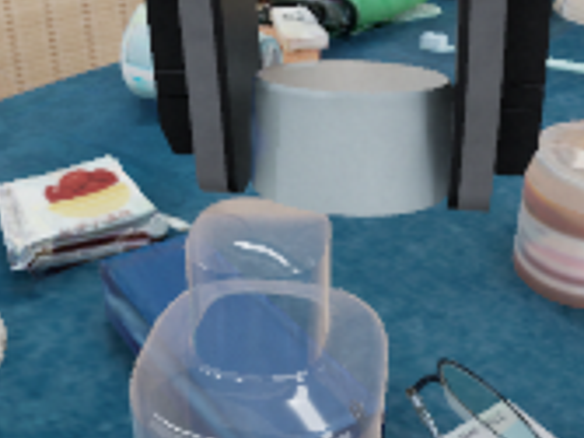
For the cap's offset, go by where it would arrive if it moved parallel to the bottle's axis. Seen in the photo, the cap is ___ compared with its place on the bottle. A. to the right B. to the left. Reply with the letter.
A

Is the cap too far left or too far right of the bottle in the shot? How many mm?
Right, 16 mm

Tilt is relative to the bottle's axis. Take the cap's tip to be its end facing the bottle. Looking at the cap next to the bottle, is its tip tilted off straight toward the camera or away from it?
Its tip is tilted off toward the camera.

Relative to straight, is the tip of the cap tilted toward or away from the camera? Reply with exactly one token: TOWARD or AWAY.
TOWARD

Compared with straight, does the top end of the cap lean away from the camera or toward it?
away

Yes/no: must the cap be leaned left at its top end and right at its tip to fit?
yes

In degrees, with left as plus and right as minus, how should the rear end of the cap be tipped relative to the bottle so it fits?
+2.5°

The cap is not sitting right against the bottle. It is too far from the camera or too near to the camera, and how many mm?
Too near to the camera, by 2 mm.

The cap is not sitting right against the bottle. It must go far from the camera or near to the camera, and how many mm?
Far from the camera, by 2 mm.
